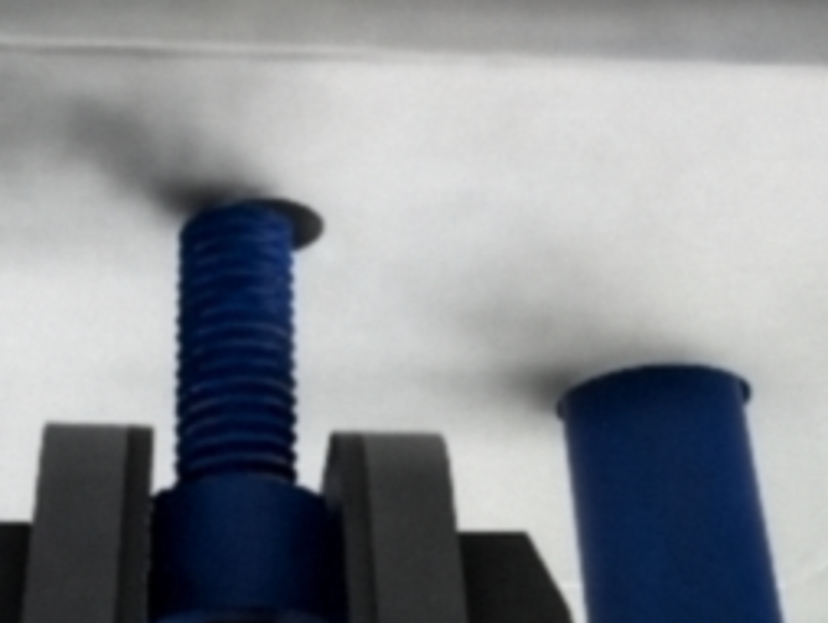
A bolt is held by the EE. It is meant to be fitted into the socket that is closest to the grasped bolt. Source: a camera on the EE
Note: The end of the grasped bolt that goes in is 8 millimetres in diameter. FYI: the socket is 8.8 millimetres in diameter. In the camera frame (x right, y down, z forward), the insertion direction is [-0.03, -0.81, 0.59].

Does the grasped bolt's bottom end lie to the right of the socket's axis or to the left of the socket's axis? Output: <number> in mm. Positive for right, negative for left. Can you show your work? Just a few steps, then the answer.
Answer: Leading end at (235, 230), socket at (261, 229)
Gap along the axis ≈ 1.6 mm
Pushed straight in, it lands at (235, 210)
Its miss has a component of 25.5 px left
Scale that way ≈ 13.81 px/mm
Offset = 25.5 / 13.81 = 1.8 mm
=> -1.8
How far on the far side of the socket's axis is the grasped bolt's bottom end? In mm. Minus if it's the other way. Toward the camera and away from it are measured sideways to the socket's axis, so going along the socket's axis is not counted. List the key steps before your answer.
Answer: Leading end at (235, 230), socket at (261, 229)
Gap along the axis ≈ 1.6 mm
Pushed straight in, it lands at (235, 210)
Its miss has a component of 19.4 px to the near side
Scale that way ≈ 6.51 px/mm
Offset = 19.4 / 6.51 = 3.0 mm
=> -3.0
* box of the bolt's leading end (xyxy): [178, 202, 293, 256]
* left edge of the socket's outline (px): (200, 229)
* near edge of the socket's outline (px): (261, 199)
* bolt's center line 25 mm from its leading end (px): (236, 586)
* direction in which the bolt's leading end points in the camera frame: [-0.03, -0.80, 0.59]
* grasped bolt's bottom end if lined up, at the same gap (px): (261, 249)
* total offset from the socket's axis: 3.5 mm
